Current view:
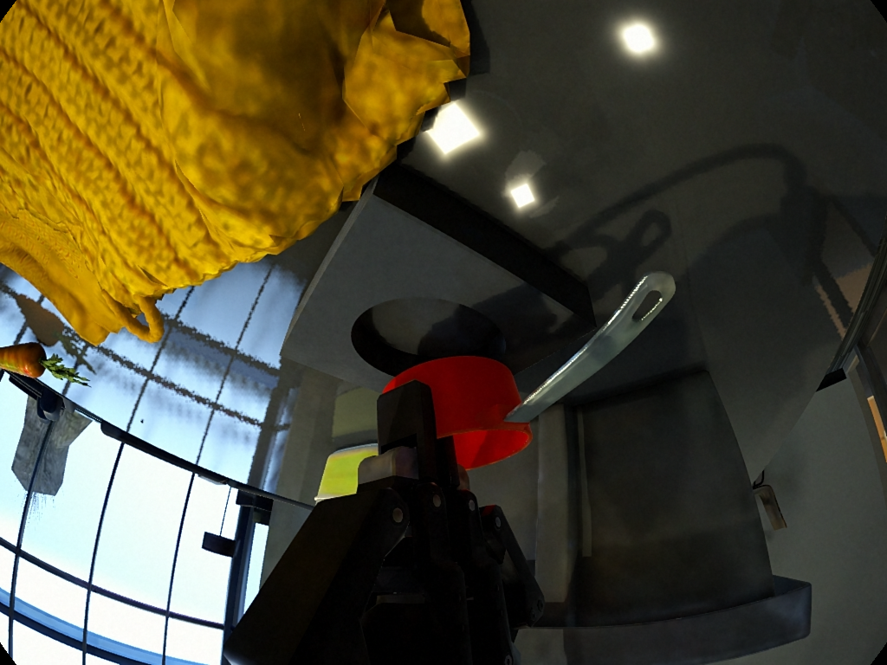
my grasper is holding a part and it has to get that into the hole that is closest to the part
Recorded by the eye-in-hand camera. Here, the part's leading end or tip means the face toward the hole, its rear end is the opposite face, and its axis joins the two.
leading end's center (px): [446, 387]
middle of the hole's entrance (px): [427, 347]
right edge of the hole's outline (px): [504, 354]
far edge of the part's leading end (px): [443, 412]
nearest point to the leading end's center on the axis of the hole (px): [425, 362]
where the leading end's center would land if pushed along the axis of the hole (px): [447, 374]
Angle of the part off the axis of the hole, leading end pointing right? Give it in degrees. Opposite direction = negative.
-13
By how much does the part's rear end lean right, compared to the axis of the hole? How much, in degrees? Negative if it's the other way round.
+13
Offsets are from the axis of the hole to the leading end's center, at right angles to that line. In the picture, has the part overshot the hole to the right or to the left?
It has overshot to the right.
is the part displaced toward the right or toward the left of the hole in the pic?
toward the right
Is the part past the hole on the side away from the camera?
Yes
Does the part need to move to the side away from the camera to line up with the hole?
No
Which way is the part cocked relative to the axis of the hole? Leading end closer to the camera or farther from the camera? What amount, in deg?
0°
